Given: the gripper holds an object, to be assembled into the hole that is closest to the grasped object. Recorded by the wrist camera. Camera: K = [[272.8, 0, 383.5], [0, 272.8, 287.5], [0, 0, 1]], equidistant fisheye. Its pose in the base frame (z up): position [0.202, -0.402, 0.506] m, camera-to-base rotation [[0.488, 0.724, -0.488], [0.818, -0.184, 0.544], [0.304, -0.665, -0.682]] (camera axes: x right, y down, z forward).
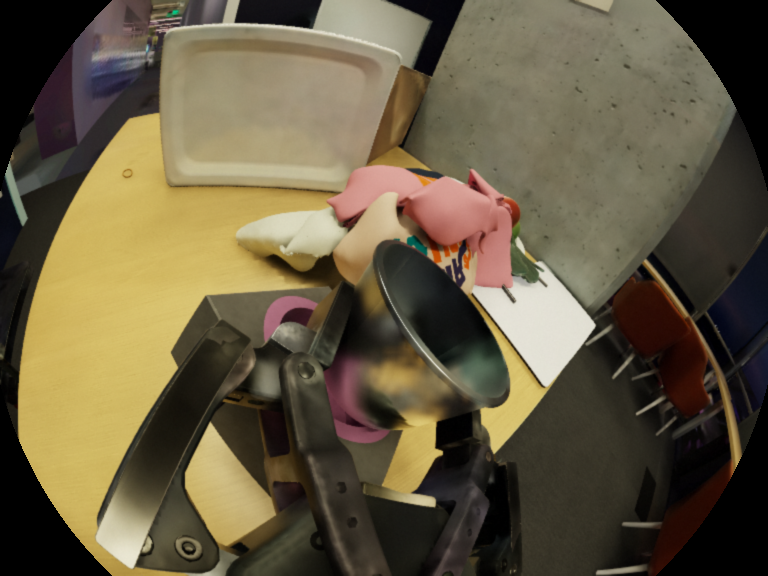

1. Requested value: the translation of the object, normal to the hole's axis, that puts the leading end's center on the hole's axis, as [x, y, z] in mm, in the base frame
[-14.2, -3.3, 2.5]

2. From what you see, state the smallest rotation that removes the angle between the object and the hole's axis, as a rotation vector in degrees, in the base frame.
[-13, -4, 3]

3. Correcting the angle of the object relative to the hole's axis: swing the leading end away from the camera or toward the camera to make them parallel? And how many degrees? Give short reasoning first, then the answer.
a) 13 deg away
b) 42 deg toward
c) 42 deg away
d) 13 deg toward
If it were straight, the object would be seen about 64° from end-on
It's seen about 51° from end-on
Its back end leans 64 - 51 = 13° toward the camera, so its leading end points away from the camera
Answer: d

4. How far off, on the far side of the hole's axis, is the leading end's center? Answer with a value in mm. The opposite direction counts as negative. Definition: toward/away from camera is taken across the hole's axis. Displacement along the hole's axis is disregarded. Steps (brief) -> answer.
Leading end at (369, 376), hole at (337, 363)
Gap along the axis ≈ 10.4 mm
Pushed straight in, it lands at (354, 387)
Its miss has a component of 1.0 px toward the camera
Scale that way ≈ 0.98 px/mm
Offset = 1.0 / 0.98 = 1.0 mm
Answer: -1.0
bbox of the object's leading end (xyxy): [318, 328, 410, 430]
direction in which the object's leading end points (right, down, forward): [-0.66, 0.62, 0.42]
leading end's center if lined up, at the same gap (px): (351, 351)
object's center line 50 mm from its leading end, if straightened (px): (452, 312)
